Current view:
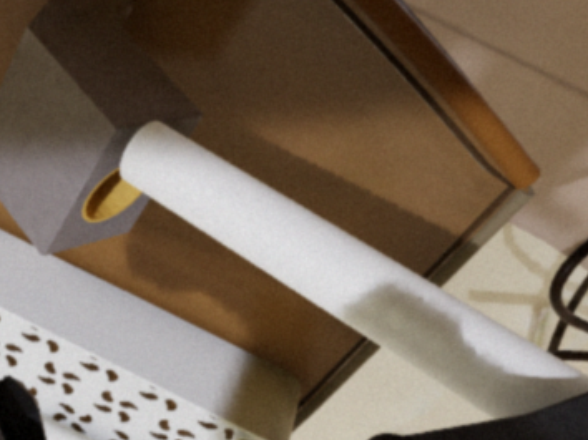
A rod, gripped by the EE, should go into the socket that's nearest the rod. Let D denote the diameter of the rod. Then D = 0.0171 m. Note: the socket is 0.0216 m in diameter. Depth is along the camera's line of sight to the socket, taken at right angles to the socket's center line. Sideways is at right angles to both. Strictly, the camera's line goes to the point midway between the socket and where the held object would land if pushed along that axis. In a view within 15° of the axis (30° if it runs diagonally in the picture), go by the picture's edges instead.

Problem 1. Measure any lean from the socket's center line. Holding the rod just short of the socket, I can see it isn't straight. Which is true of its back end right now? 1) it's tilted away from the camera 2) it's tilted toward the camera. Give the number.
2
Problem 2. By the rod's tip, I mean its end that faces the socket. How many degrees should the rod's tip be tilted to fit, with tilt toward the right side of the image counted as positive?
15°
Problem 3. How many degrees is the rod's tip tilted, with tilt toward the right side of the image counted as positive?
-15°
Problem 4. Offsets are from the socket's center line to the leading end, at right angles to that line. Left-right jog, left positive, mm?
11.6 mm
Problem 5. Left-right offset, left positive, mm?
-11.6 mm
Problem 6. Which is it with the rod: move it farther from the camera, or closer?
Move it farther from the camera, 17.1 mm.
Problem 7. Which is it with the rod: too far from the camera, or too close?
Too close to the camera, 17.1 mm.
